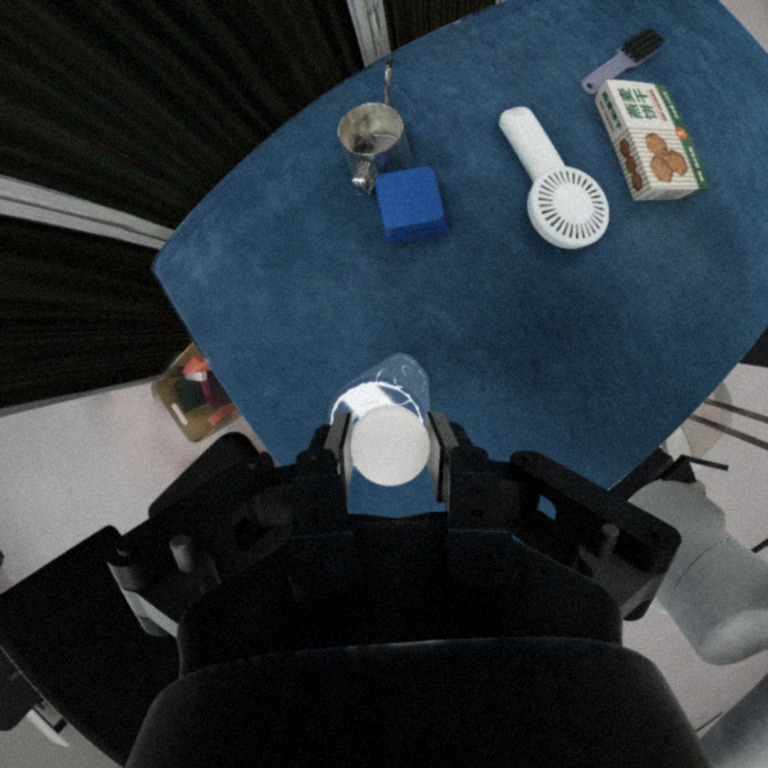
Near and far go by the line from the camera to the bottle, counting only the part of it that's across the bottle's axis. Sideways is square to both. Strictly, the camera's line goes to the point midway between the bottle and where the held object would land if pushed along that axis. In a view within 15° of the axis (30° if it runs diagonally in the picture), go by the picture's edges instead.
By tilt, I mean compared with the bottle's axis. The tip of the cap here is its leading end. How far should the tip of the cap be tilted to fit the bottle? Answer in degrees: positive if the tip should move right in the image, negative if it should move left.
+4.0°

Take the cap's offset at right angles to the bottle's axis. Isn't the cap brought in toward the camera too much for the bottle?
Yes

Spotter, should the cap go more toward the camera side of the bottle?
No

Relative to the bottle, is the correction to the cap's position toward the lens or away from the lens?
Away from the lens

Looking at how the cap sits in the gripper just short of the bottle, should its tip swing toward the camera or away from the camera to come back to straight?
Its tip should swing 10.8° toward the camera.

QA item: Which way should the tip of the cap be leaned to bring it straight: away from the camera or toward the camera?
The tip should be leaned 10.8° toward the camera.

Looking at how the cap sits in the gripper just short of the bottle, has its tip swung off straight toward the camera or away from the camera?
Its tip has swung 10.8° away from the camera.

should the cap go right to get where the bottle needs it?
no
